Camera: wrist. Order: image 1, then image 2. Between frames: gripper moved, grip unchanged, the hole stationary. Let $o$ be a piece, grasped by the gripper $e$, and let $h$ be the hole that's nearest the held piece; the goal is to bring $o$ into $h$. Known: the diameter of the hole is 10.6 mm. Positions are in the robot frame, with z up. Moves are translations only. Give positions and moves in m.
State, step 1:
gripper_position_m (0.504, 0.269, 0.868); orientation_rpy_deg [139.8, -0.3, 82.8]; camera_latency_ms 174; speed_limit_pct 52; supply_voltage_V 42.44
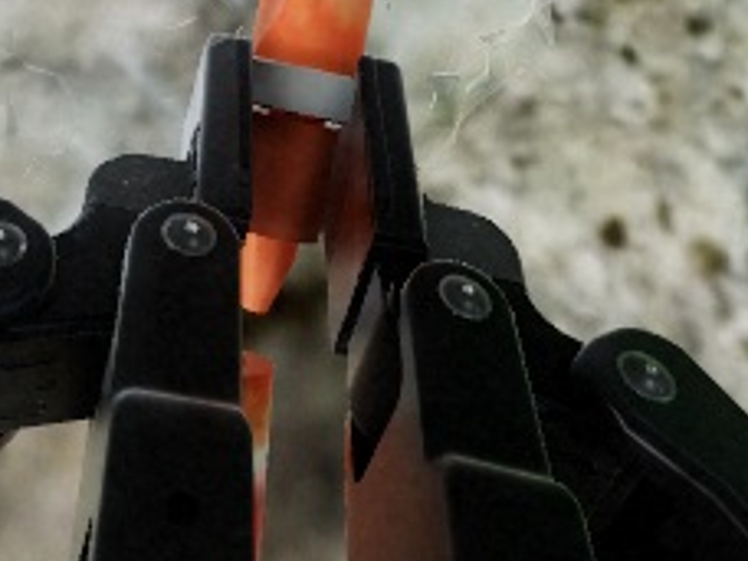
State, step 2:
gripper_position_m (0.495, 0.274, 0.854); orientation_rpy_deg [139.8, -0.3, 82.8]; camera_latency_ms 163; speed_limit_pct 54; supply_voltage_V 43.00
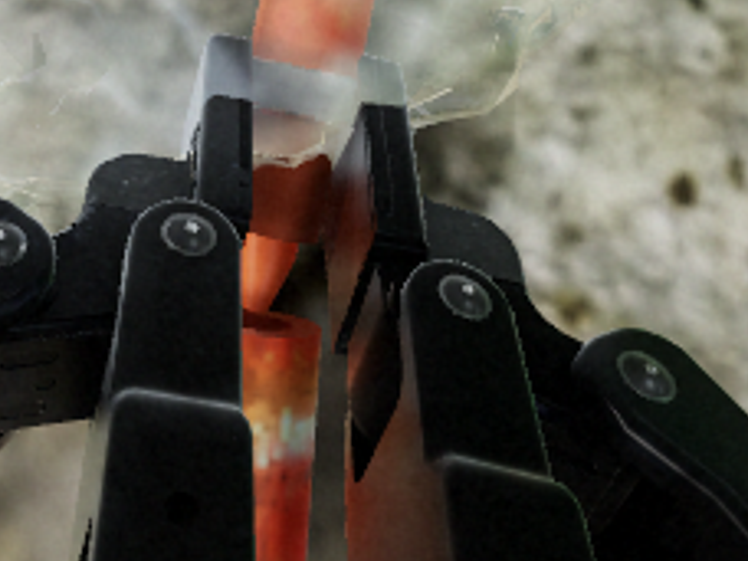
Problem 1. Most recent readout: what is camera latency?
163 ms

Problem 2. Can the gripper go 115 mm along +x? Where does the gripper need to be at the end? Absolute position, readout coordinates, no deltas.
(0.610, 0.274, 0.854)

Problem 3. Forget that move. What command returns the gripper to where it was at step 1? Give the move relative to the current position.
(0.009, -0.005, 0.014)
